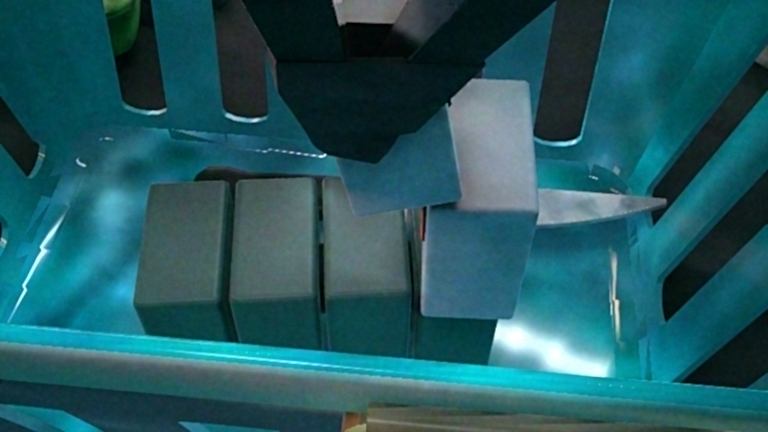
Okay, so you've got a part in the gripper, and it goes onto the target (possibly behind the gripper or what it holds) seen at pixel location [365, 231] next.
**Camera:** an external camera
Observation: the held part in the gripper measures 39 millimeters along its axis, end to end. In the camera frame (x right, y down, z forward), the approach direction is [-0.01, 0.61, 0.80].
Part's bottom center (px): (402, 142)
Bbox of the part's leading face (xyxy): [348, 73, 463, 220]
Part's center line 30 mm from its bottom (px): (372, 20)
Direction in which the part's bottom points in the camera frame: [0.18, 0.62, 0.76]
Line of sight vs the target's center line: 36°
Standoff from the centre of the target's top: 39 mm
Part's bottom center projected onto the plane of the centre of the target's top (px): (397, 255)

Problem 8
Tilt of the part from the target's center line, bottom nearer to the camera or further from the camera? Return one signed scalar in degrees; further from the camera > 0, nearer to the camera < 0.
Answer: -2

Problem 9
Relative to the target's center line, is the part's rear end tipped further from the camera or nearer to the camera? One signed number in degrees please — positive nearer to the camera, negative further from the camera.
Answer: -2

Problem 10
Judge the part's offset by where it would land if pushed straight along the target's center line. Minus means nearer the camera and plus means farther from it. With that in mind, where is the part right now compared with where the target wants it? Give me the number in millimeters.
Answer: -7 mm

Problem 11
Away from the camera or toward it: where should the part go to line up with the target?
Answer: Away from it

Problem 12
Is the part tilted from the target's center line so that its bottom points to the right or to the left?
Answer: Right

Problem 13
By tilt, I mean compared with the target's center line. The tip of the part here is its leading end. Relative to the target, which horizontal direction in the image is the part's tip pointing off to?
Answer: Right
